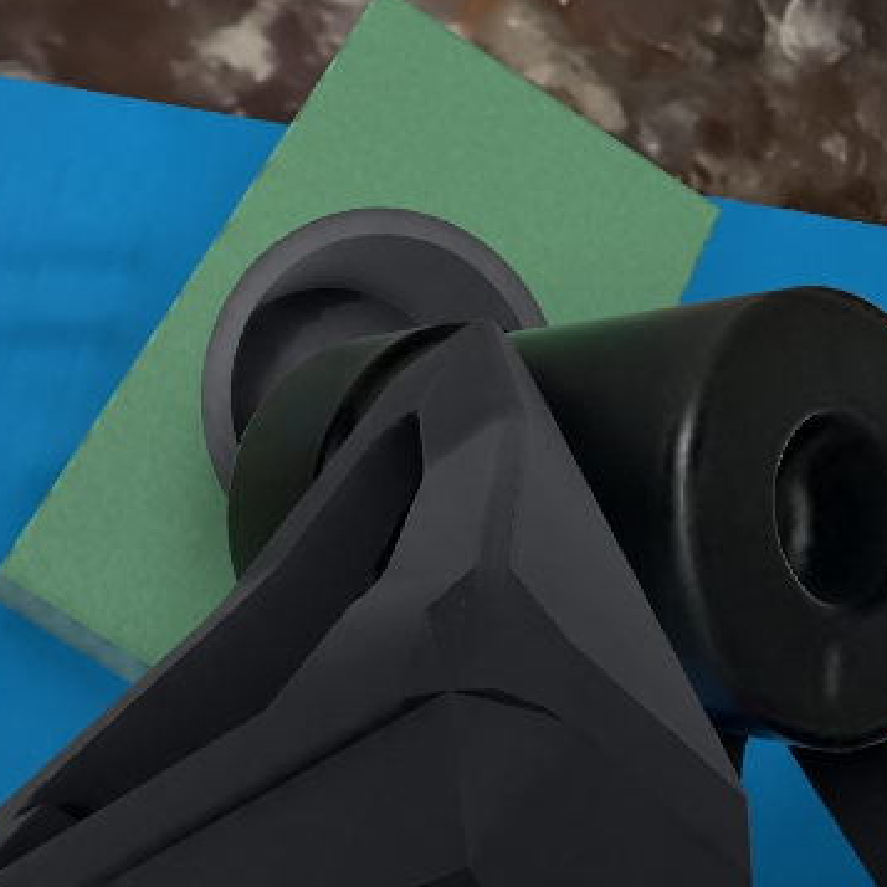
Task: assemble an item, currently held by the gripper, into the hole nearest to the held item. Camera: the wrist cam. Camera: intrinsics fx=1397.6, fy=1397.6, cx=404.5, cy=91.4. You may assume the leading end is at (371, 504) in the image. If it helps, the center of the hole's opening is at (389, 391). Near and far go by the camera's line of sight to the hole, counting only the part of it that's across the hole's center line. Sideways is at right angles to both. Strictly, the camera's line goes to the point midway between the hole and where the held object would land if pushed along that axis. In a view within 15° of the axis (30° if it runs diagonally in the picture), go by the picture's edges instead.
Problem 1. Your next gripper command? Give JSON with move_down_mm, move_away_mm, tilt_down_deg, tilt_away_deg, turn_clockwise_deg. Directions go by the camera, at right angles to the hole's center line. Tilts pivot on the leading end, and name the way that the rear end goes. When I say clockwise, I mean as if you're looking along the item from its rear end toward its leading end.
{"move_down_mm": -12.5, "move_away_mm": 11.4, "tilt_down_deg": -12, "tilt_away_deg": -11, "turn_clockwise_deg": 0}
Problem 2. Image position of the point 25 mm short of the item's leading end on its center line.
(480, 506)
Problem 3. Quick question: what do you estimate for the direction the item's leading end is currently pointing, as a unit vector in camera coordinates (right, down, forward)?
[-0.54, 0.23, 0.81]
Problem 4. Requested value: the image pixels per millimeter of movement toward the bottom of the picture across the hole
7.1
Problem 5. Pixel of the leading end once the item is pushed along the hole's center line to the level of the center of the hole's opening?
(359, 509)
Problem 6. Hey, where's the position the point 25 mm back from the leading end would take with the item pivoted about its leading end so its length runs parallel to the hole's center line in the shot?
(430, 482)
